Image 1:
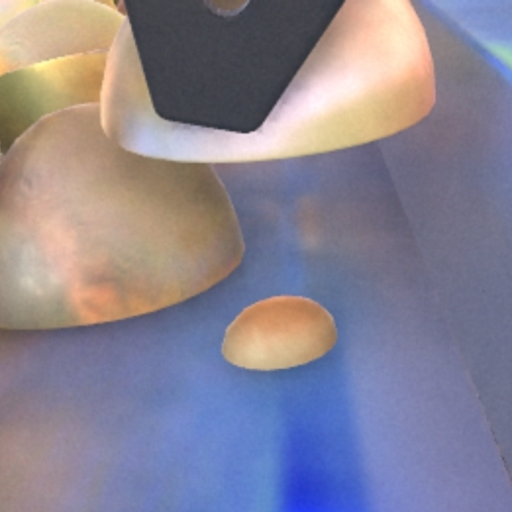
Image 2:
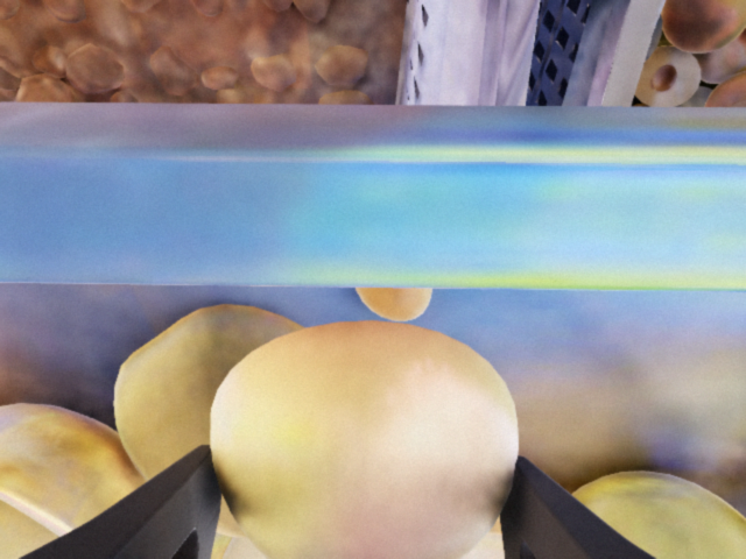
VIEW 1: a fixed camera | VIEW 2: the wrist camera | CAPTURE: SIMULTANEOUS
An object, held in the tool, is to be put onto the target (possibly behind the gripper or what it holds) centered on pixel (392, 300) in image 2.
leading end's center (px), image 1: (260, 107)
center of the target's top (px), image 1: (280, 303)
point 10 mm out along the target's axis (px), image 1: (280, 256)
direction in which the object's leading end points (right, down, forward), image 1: [0.12, 0.83, 0.54]
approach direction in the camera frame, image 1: [0.09, 0.84, 0.54]
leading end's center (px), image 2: (365, 432)
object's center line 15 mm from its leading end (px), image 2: (364, 506)
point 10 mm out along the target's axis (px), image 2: (392, 328)
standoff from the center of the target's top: 36 mm
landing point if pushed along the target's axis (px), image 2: (369, 311)
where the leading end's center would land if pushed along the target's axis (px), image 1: (261, 291)
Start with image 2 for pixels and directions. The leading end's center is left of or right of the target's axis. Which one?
left
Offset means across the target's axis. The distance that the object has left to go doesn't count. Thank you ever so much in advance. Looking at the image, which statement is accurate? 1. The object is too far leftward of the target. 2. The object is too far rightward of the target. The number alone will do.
1
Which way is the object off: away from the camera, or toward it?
away
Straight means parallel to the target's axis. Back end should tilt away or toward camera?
toward
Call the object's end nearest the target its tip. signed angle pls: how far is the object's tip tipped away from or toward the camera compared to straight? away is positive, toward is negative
-2°
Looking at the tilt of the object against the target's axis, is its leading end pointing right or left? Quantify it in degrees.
0 degrees
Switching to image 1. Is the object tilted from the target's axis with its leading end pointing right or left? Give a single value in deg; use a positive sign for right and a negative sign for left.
2
